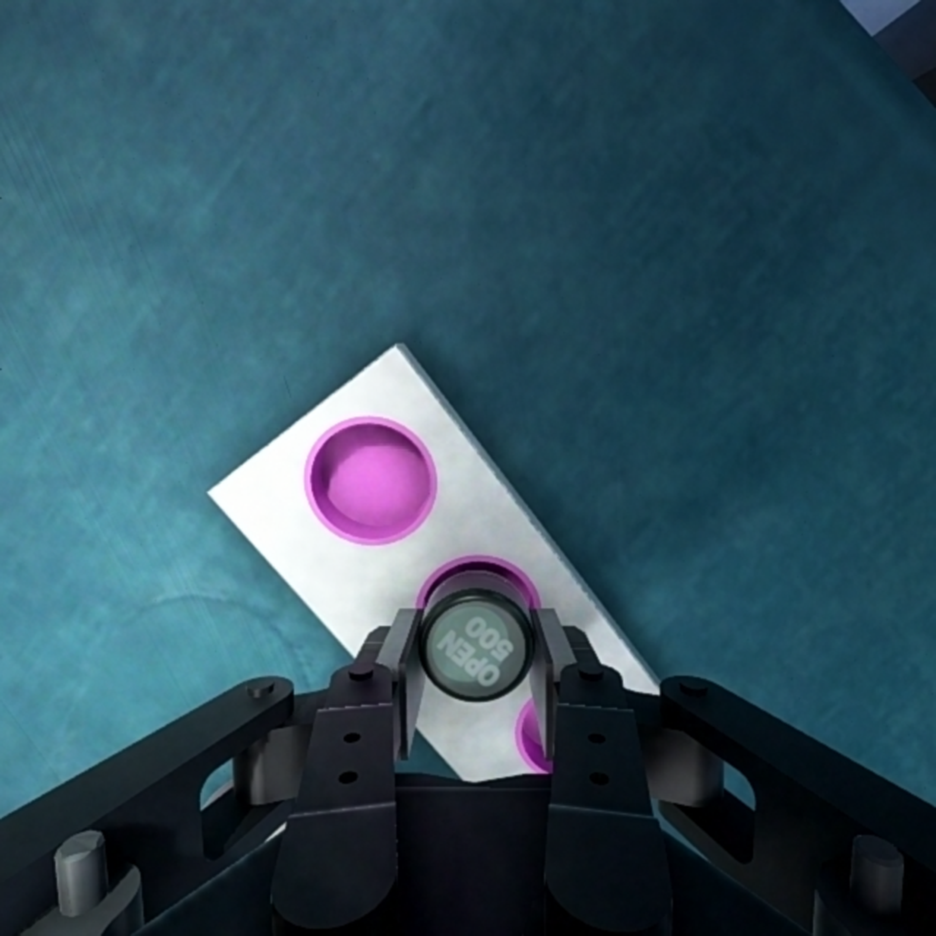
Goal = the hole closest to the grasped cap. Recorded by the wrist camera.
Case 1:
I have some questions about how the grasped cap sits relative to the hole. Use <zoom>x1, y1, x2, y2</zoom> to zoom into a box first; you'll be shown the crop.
<zoom>370, 530, 560, 720</zoom>
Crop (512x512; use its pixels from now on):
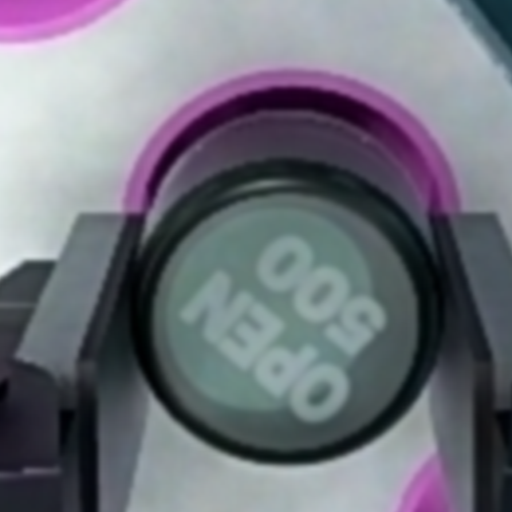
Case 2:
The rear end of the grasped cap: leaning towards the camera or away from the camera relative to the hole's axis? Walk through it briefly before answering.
If it were straight, the grasped cap would be seen about 28° from end-on
It's seen about 21° from end-on
Its rear end leans 28 - 21 = 7° towards the camera, so its leading end points away from the camera
Answer: towards
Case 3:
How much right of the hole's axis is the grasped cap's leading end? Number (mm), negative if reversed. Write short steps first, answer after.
Leading end at [288, 247], hole at [291, 228]
Gap along the axis ≈ 3.7 mm
Pushed straight in, it lands at [287, 230]
Its miss has a component of 3.9 px left
Scale that way ≈ 9.36 px/mm
Offset = 3.9 / 9.36 = 0.4 mm
Answer: -0.4
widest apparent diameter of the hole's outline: 305 px
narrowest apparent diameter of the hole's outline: 277 px
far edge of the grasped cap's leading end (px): [294, 384]
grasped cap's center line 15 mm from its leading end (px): [287, 305]
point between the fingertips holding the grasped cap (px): [288, 330]
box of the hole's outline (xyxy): [139, 86, 443, 364]
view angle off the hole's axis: 28°
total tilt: 8°
